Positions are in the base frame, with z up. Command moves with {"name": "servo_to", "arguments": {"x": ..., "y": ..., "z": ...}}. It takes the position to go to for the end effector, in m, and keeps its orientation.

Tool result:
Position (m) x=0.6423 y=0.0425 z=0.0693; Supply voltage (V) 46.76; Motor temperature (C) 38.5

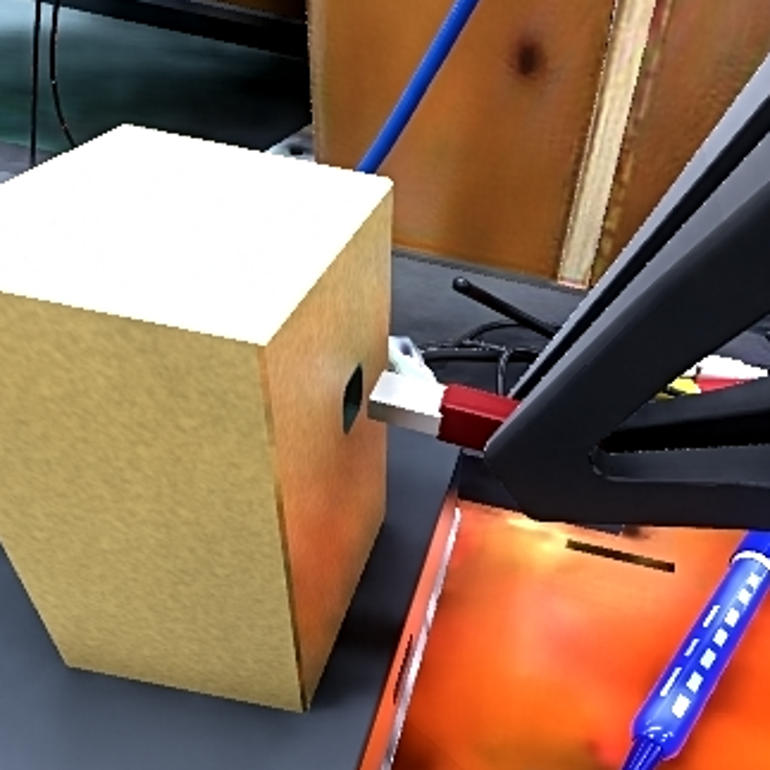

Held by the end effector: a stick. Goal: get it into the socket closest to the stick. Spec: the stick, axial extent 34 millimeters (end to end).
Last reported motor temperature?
38.5 C
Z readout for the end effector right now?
0.0693
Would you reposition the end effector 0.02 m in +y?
{"name": "servo_to", "arguments": {"x": 0.6423, "y": 0.0625, "z": 0.0693}}
